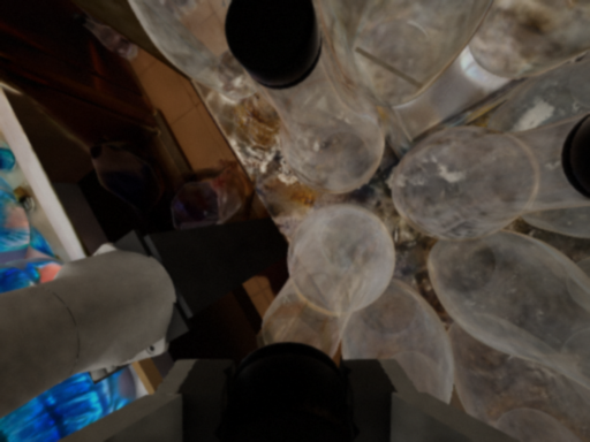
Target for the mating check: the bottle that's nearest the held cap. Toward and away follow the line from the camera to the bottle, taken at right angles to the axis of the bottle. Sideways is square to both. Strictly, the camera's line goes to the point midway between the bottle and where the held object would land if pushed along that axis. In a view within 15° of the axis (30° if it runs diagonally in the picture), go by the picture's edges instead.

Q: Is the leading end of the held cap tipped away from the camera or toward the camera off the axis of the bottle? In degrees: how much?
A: toward, 8 degrees

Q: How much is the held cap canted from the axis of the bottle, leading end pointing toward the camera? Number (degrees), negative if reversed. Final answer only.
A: 8

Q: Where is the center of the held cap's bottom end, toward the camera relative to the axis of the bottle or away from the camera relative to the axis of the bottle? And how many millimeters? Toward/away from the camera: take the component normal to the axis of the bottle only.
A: away, 1 mm

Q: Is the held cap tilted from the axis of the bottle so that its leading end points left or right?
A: left

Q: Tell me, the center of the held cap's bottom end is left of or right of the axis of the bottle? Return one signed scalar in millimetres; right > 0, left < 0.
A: 4

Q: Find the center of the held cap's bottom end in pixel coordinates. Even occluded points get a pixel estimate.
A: (287, 386)

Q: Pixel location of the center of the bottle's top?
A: (290, 348)

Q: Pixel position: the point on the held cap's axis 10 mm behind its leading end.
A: (287, 420)

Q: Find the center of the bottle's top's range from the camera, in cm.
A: 10.8 cm

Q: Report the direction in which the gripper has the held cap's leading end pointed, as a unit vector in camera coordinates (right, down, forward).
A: [-0.02, -0.32, 0.95]

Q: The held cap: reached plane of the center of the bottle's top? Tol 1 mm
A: no

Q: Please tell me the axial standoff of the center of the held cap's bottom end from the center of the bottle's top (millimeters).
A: 17 mm

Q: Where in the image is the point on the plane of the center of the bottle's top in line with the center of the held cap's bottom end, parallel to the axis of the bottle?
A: (300, 356)

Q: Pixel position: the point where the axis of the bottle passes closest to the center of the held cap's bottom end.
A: (275, 377)

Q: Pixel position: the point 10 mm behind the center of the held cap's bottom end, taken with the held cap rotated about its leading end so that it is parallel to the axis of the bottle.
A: (276, 410)
